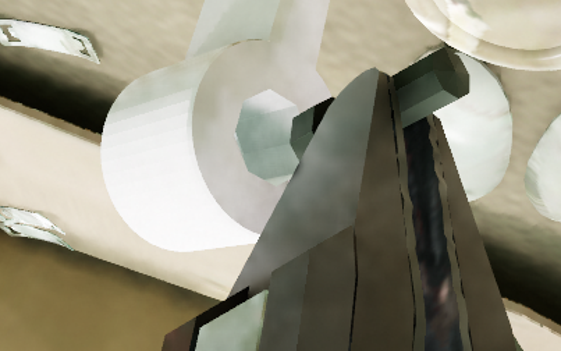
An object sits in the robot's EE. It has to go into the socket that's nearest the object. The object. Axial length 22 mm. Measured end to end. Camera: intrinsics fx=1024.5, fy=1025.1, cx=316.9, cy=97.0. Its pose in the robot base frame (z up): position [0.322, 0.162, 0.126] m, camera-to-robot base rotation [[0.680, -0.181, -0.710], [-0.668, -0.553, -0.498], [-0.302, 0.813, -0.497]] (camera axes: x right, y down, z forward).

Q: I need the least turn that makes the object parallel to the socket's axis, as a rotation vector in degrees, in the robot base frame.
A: [0, -10, -6]
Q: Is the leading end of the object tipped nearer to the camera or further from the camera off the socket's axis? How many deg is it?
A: nearer, 2 degrees
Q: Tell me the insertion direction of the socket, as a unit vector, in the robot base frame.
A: [-1.00, 0.00, 0.00]
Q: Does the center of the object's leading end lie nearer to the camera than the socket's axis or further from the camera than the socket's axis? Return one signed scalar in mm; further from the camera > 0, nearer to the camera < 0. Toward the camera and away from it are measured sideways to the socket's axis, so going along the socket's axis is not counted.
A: 1
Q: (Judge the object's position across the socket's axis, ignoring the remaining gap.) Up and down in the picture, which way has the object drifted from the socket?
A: Down
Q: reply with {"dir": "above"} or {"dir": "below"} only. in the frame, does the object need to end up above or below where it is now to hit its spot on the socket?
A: {"dir": "above"}
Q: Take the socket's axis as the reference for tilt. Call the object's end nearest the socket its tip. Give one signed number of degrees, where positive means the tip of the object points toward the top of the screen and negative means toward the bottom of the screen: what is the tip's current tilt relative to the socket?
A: -12
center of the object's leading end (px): (318, 145)
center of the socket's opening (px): (272, 137)
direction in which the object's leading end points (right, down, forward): [-0.65, 0.38, 0.66]
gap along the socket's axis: 7 mm
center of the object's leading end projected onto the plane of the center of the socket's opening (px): (280, 153)
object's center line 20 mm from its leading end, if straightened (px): (449, 116)
